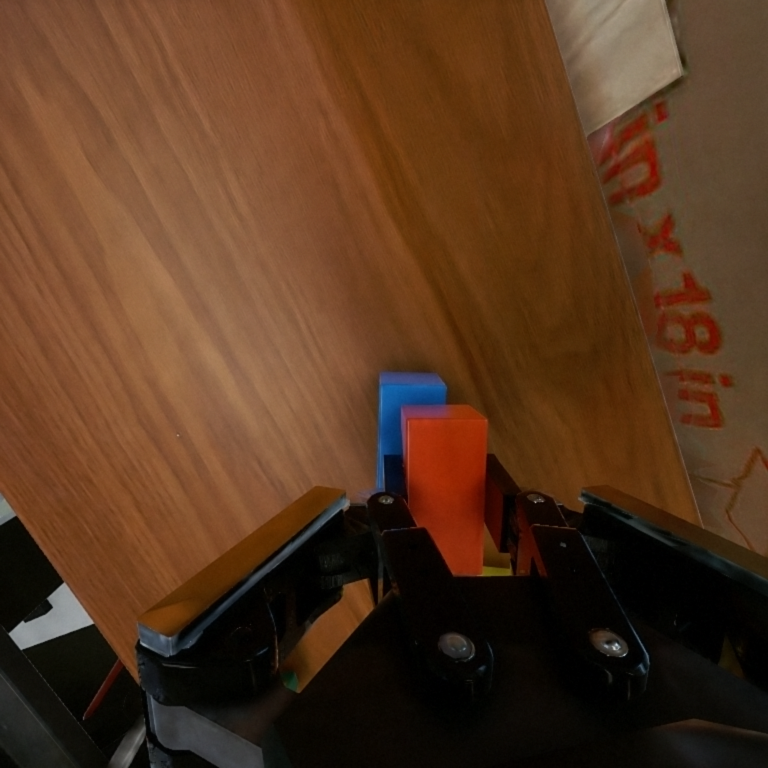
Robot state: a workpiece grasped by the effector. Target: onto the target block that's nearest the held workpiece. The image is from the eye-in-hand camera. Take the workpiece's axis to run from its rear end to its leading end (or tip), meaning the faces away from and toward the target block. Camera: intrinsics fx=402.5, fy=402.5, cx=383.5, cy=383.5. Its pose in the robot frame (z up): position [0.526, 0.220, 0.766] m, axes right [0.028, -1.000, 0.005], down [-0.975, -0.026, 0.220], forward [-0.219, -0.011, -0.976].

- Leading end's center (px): x=434, y=472
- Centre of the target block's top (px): x=410, y=451
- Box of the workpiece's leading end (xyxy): [400, 404, 469, 537]
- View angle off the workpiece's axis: 21°
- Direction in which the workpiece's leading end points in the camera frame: [-0.01, -0.12, 0.99]
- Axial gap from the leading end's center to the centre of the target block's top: 0.44 cm
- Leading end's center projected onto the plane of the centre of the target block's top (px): x=432, y=468
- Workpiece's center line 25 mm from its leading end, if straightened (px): x=442, y=501
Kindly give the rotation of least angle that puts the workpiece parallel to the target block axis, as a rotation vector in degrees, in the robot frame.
[0, -6, 0]
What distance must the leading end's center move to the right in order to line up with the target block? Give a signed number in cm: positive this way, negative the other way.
-0.79
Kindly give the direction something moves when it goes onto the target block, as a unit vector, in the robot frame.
[0.00, 0.00, -1.00]
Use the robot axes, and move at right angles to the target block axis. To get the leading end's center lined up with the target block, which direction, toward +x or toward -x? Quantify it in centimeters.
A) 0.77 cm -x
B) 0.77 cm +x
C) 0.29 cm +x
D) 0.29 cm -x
B
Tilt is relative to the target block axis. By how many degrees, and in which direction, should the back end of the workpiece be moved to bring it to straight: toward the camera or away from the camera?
6°, away from the camera
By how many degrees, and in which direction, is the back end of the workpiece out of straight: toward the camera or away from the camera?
6°, toward the camera
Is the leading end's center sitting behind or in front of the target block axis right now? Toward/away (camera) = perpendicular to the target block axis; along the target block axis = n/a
Behind
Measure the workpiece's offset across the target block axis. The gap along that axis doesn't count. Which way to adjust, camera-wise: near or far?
Near.
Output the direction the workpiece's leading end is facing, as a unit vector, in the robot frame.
[-0.10, 0.01, -0.99]
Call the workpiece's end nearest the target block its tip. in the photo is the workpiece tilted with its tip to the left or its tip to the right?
left
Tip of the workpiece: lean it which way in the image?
Right
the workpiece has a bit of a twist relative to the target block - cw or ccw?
ccw
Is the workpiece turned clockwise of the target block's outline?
No.
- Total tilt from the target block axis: 6°
